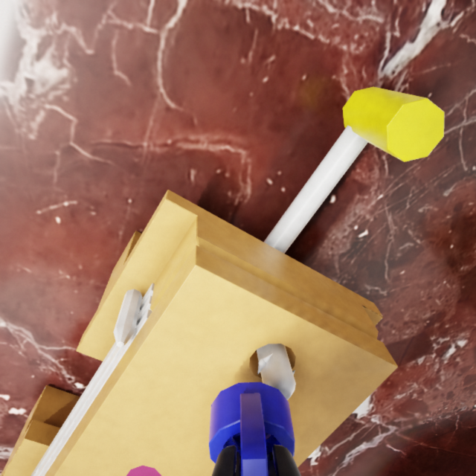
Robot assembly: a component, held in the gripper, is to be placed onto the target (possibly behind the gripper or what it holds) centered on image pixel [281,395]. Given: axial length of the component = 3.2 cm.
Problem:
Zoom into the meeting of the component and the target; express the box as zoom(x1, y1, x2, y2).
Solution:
zoom(180, 336, 320, 476)
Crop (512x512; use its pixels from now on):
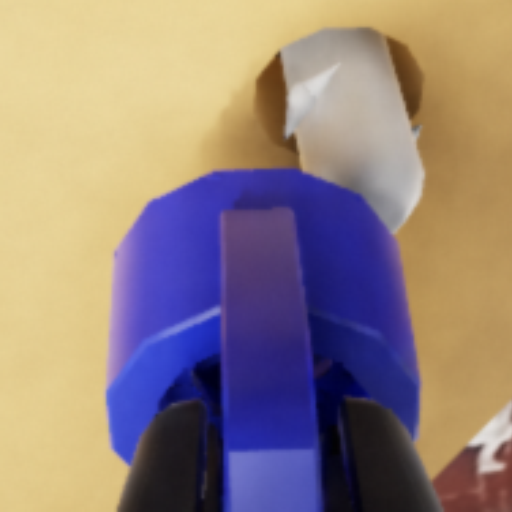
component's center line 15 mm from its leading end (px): x=265, y=457
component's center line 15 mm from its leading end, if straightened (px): x=282, y=457
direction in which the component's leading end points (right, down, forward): [-0.01, -0.43, 0.90]
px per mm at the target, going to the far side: 9.4
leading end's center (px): x=256, y=268
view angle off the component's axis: 48.9 degrees

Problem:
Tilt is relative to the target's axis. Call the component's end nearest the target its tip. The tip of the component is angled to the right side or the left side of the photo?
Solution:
It is angled to the right side.

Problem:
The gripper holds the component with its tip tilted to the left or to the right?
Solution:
The tip is tilted to the right.

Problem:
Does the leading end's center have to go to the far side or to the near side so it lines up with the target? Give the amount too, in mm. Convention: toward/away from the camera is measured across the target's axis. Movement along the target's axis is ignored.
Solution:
near side, 0.6 mm
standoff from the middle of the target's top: 2.1 mm

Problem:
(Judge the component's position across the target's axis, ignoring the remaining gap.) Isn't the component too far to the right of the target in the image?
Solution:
No
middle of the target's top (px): x=373, y=217
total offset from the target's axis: 9.4 mm
